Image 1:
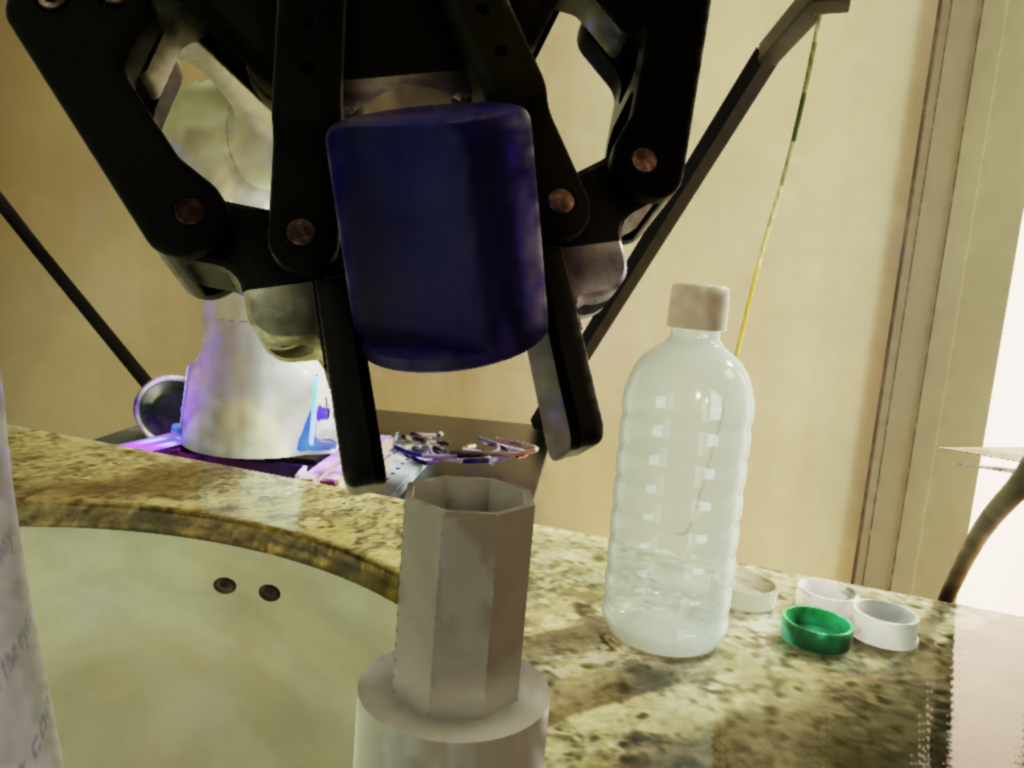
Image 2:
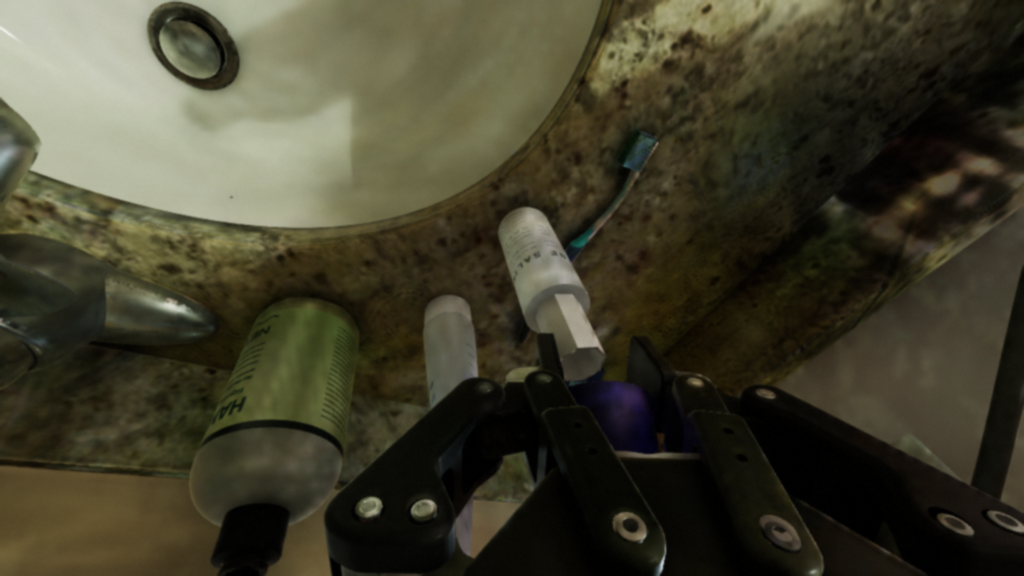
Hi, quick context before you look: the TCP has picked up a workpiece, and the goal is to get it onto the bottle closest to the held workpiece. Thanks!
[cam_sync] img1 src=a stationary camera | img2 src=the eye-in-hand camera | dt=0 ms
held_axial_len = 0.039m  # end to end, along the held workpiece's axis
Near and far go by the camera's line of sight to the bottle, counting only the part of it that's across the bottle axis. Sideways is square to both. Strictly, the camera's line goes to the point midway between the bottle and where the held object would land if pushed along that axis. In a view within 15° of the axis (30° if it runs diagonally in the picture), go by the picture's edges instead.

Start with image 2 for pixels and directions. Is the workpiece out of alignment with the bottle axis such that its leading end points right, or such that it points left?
right

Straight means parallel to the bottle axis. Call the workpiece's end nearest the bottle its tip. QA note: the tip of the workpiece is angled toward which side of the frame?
Right

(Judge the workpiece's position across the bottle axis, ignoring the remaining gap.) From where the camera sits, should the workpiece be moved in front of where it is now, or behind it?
behind

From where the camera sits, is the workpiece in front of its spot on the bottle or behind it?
in front

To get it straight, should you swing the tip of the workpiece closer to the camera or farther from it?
farther
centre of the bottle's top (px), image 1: [470, 493]
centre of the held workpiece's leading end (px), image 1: [453, 333]
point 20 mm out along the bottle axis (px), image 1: [478, 380]
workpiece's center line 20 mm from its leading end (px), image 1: [440, 226]
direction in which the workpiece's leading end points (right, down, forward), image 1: [0.08, 0.90, 0.42]
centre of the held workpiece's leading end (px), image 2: [600, 399]
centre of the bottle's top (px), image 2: [581, 364]
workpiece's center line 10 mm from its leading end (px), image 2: [603, 426]
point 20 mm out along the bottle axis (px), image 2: [597, 402]
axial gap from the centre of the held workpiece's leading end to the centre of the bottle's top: 26.7 mm
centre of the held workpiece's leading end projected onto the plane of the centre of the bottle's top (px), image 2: [577, 347]
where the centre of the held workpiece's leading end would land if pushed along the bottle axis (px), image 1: [443, 474]
